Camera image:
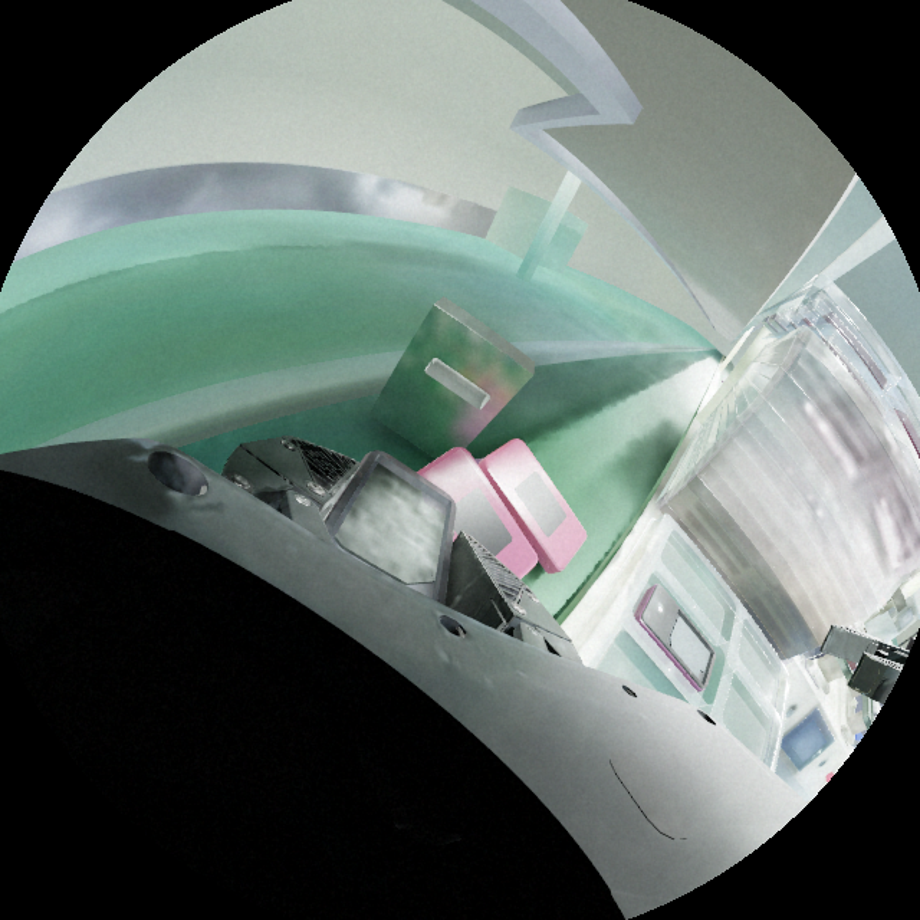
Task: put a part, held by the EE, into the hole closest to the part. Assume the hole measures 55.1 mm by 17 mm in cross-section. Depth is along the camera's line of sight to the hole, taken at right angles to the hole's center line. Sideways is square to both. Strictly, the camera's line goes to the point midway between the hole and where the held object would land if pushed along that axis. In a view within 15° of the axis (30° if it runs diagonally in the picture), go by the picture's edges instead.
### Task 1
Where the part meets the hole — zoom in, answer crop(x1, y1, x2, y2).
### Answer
crop(210, 280, 560, 630)
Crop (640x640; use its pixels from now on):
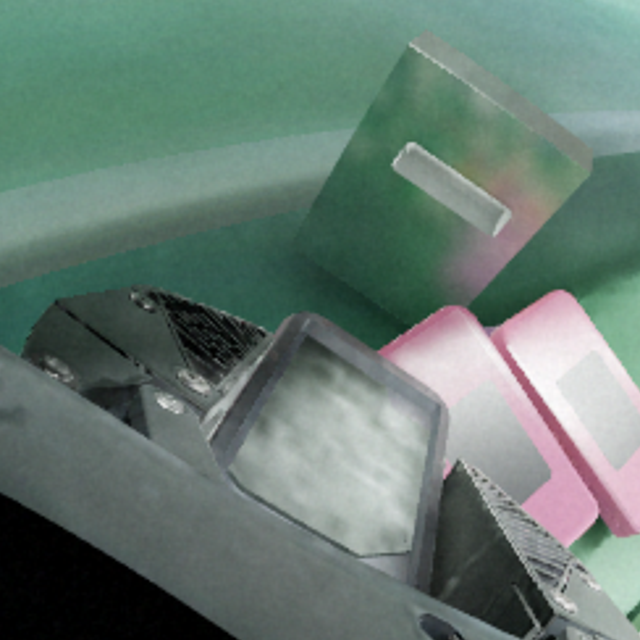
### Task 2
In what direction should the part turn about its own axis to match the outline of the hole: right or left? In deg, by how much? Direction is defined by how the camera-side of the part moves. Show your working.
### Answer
Across its leading end, its midline runs from (300, 326) to (428, 410)
Matched to the hole, that would run from (300, 327) to (429, 409)
So it's rolled about 1° right
Answer: 1° left
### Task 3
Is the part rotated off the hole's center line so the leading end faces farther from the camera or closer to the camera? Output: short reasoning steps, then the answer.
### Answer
If it were straight, the part would be seen about 49° from end-on
It's seen about 32° from end-on
Its tail end leans 49 - 32 = 17° closer to the camera, so its leading end points farther from the camera
Answer: farther
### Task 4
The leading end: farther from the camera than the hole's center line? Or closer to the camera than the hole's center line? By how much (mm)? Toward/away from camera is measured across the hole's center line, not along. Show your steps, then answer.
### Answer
Leading end at (365, 369), hole at (452, 189)
Gap along the axis ≈ 114.1 mm
Pushed straight in, it lands at (458, 188)
Its miss has a component of 3.9 px closer to the camera
Scale that way ≈ 2.0 px/mm
Offset = 3.9 / 2.0 = 2.0 mm
Answer: 2.0 mm closer
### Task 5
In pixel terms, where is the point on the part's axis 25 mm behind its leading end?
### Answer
(347, 418)
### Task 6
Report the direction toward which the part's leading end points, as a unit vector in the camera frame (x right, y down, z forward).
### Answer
[0.06, -0.44, 0.90]
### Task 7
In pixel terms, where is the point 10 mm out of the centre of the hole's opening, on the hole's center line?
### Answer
(446, 200)
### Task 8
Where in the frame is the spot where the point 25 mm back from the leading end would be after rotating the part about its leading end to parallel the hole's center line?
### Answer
(333, 434)
